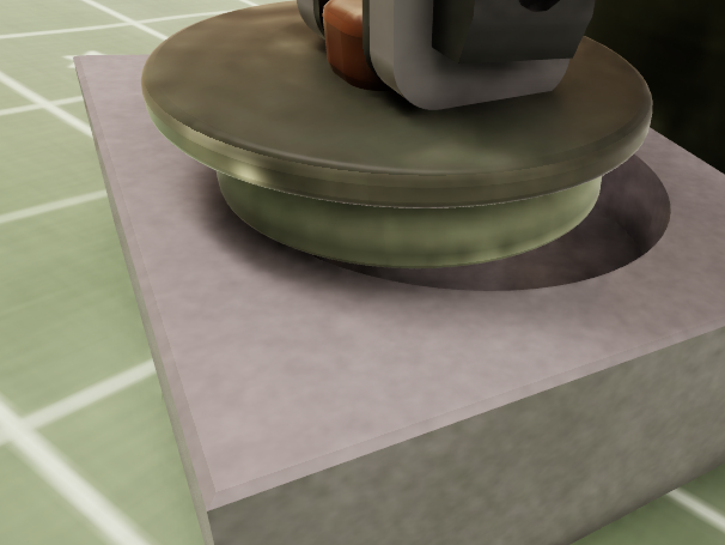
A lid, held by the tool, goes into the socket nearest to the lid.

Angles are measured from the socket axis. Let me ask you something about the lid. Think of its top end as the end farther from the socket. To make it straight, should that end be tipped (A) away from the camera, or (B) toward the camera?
A
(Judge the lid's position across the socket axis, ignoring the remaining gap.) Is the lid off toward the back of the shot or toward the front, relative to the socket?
Toward the front
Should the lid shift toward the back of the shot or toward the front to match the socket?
Toward the back
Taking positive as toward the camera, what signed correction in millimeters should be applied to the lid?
-4 mm
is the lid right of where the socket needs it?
no
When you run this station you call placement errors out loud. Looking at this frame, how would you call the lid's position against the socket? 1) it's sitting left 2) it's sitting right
1
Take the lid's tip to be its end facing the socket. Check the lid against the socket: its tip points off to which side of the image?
Right
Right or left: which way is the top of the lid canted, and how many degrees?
Left, 3 degrees
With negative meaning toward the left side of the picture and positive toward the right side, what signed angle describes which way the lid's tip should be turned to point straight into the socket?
-3°
